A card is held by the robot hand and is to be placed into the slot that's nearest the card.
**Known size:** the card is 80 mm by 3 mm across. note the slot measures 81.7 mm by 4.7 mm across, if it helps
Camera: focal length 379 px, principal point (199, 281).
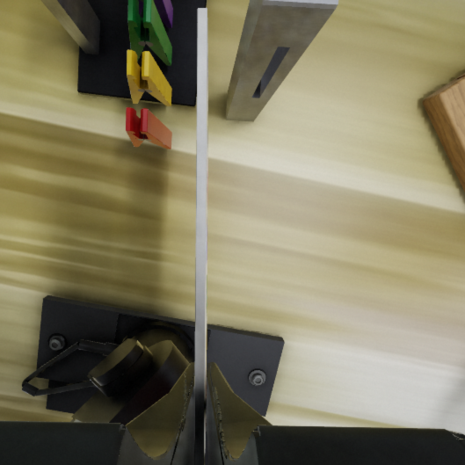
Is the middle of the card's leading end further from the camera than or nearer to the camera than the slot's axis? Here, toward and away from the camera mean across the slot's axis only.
Nearer
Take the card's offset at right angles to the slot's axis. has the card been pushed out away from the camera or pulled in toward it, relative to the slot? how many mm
pulled in toward the camera, 35.7 mm
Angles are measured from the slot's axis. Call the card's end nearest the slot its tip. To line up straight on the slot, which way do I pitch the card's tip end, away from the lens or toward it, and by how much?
Toward the lens, 13°
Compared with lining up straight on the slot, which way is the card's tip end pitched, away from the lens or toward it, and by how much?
Away from the lens, 13°
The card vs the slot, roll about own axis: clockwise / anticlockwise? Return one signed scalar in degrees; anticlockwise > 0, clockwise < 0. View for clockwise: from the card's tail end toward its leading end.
+1
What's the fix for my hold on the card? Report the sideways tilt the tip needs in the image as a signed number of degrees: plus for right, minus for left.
4°
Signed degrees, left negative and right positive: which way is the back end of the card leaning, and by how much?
+4°
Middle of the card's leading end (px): (204, 78)
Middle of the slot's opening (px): (266, 77)
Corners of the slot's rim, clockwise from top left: (277, 46), (290, 47), (259, 98), (251, 97)
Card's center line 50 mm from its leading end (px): (203, 202)
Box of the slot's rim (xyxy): [251, 46, 290, 98]
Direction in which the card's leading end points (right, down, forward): [0.01, -1.00, 0.00]
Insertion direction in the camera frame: [0.06, -0.97, -0.23]
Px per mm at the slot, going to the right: 2.1
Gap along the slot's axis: 1.07 cm
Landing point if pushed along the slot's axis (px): (206, 48)
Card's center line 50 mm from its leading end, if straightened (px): (197, 204)
